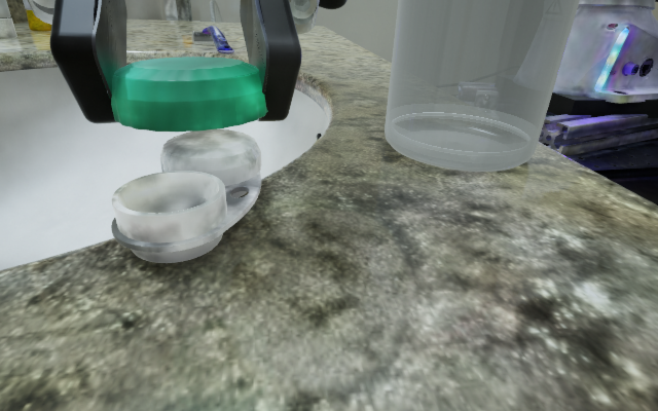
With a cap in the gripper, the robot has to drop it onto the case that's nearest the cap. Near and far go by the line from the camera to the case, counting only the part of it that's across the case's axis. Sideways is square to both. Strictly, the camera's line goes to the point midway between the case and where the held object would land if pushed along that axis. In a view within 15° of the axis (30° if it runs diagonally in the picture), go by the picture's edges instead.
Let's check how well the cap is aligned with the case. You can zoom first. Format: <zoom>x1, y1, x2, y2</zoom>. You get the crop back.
<zoom>50, 10, 360, 320</zoom>
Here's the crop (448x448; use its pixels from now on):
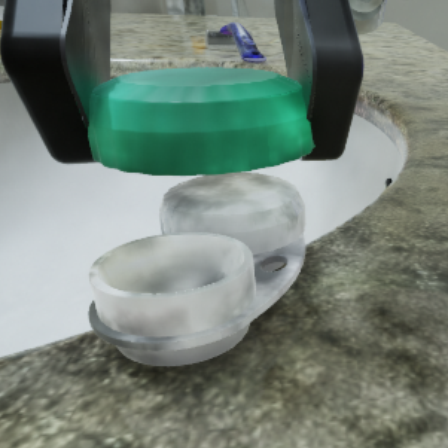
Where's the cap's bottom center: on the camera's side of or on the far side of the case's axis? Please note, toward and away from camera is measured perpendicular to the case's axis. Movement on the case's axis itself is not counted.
camera's side
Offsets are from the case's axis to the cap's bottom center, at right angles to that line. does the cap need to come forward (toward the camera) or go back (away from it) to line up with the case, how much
back, 8.6 mm
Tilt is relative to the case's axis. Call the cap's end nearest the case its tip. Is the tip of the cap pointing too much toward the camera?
Yes
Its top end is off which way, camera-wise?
Away from the camera.
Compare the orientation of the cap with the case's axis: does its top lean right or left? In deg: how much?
left, 1 degree
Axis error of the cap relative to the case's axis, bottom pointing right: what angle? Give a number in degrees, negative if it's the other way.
1
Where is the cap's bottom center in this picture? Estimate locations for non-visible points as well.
(210, 147)
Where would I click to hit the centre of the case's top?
(173, 260)
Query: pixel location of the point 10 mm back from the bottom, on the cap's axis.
(200, 77)
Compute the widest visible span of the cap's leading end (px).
224 px
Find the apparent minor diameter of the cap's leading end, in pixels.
49 px
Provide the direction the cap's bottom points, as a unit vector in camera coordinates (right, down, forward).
[-0.01, 0.90, 0.44]
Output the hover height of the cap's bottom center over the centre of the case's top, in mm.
21.8 mm
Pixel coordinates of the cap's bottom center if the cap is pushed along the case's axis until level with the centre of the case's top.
(224, 276)
